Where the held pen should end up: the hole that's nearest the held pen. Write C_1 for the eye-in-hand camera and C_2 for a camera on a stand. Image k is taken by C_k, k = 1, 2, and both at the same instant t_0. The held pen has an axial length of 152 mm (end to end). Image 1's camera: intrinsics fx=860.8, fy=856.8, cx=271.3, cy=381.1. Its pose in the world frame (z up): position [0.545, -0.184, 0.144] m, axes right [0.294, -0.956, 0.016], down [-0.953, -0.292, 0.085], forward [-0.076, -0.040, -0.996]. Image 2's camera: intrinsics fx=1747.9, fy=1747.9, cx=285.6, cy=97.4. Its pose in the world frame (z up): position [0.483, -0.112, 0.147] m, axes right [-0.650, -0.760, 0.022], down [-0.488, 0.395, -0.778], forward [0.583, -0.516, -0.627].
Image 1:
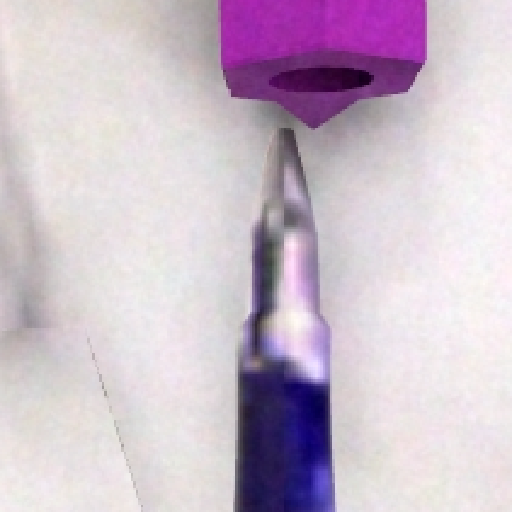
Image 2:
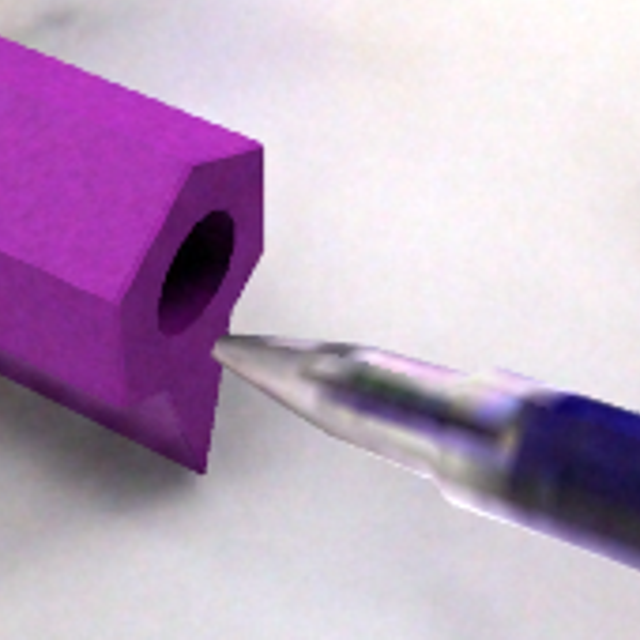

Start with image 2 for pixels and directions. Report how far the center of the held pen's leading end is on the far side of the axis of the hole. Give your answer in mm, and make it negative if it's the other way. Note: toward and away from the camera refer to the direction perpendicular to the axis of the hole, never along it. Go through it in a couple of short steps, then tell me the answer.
Image 2: leading end at [220, 347], hole at [197, 274]
Image 1: leading end at [282, 131], hole at [321, 81]
Let g be the gap along the axis, d the offset away from image 2's camera, and s the offset downward in image 2
s ≈ 5.1 mm
In image 2 it looks 4.7 mm out along the axis: 0.92 g + 0.4 d - 0.01 s = 4.7
In image 1 it looks -5.1 mm across the axis (right is positive): 0.57 d - 0.82 s = -5.1
Solving: g = 5.9 mm, d = -1.6 mm
Final answer: -1.6

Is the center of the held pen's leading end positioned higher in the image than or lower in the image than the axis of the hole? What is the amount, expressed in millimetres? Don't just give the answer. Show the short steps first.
Leading end at [220, 347], hole at [197, 274]
Gap along the axis ≈ 5.8 mm
Pushed straight in, it lands at [168, 322]
Its miss has a component of 55.4 px toward the bottom of the picture
Scale that way ≈ 10.81 px/mm
Offset = 55.4 / 10.81 = 5.1 mm
Final answer: 5.1 mm lower

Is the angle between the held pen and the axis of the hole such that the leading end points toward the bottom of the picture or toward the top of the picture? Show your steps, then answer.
Leading end at [220, 347]
30 mm back along its center line: [518, 449]
If it were straight, that would be at [519, 486]
The difference has a component of 34.1 px toward the top of the picture
At about 12.06 px/mm, that's 34.1 / 12.06 = 2.8 mm
Its rear end leans asin(2.8 / 30) = 5° that way, so its leading end points toward the bottom of the picture
Final answer: down

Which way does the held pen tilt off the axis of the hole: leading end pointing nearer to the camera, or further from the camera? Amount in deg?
8° further
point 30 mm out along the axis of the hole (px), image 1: [325, 315]
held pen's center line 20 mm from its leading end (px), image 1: [284, 282]
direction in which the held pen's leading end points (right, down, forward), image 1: [-0.01, -1.00, 0.08]
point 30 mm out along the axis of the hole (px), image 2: [485, 404]
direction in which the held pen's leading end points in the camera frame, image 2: [-0.84, -0.21, 0.50]
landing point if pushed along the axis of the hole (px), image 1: [281, 85]

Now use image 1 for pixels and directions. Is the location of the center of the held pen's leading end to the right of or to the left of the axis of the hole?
left

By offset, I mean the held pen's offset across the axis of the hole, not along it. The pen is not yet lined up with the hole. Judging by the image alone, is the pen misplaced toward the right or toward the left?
Toward the left
